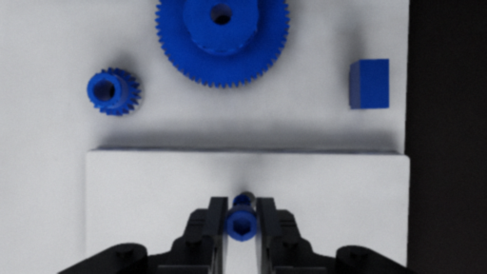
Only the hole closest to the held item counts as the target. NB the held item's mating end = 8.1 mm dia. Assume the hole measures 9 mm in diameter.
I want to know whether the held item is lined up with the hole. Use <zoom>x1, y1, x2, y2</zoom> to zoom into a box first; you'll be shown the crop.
<zoom>200, 160, 300, 260</zoom>
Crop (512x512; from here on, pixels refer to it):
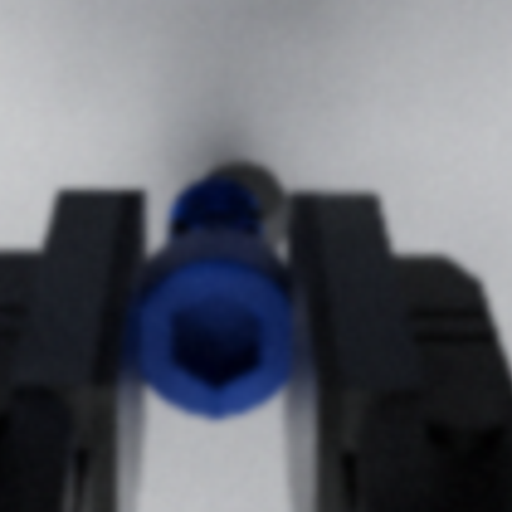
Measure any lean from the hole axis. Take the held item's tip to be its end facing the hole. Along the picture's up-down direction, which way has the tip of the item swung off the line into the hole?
Upward
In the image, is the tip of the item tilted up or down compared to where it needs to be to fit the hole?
up
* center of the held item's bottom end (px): (214, 219)
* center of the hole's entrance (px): (241, 212)
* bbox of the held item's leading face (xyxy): [168, 175, 261, 264]
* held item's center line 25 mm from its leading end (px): (216, 324)
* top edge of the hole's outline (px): (241, 162)
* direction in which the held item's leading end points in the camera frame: [-0.01, -0.16, 0.99]
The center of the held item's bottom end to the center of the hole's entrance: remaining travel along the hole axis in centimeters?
Can't tell exactly when looking along the axis: roughly 0.00 to 1.90 cm. A side view would help.
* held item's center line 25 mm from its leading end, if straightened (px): (212, 287)
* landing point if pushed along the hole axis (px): (215, 212)
